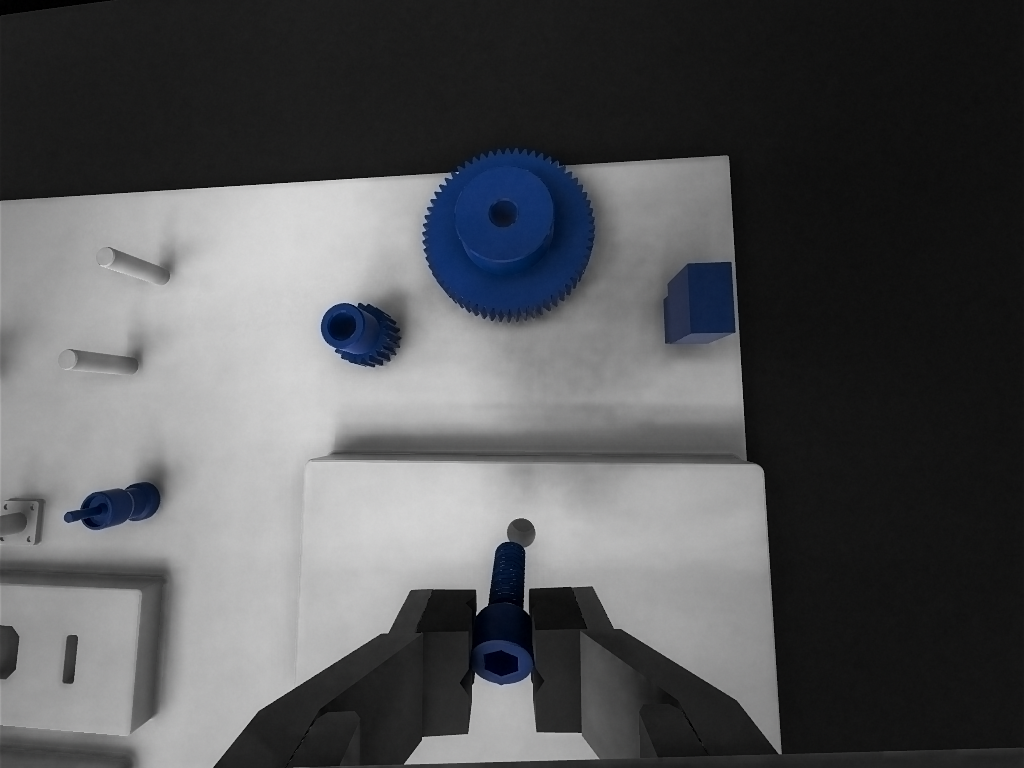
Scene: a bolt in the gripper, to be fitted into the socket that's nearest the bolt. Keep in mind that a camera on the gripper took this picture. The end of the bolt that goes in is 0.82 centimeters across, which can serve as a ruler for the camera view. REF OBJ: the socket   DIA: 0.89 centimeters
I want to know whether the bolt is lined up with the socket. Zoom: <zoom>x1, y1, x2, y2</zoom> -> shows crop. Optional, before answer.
<zoom>410, 510, 620, 720</zoom>
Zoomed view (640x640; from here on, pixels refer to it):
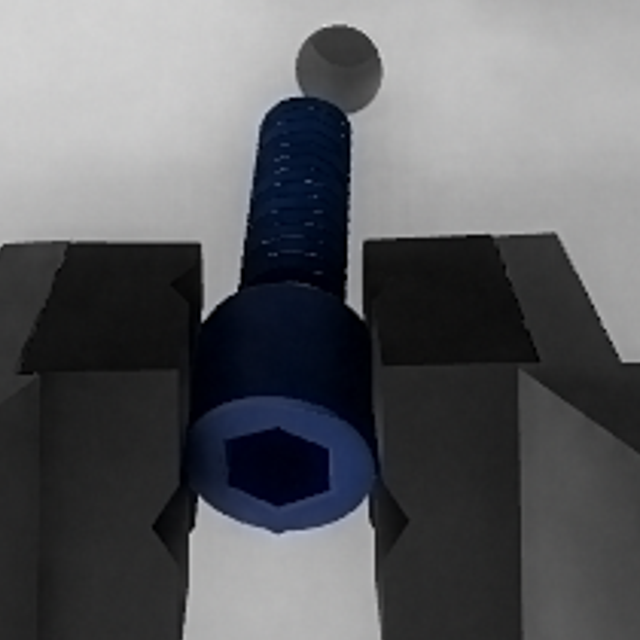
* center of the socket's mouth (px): (339, 69)
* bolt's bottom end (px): (306, 127)
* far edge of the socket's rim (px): (331, 113)
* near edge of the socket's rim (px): (347, 26)
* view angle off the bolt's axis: 44.9°
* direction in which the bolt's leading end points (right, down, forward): [0.06, -0.31, 0.95]
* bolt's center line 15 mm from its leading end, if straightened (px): (288, 209)
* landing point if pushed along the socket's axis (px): (319, 65)
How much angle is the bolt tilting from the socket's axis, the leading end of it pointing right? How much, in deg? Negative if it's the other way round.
-5.1
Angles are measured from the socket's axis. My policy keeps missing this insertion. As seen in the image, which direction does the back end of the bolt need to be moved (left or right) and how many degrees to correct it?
Left, 5.1 degrees
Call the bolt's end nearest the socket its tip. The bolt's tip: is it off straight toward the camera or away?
Toward, by 22.5°.
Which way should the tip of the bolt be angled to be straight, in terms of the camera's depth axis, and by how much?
Away from the camera, 22.5°
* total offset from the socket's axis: 2.1 mm
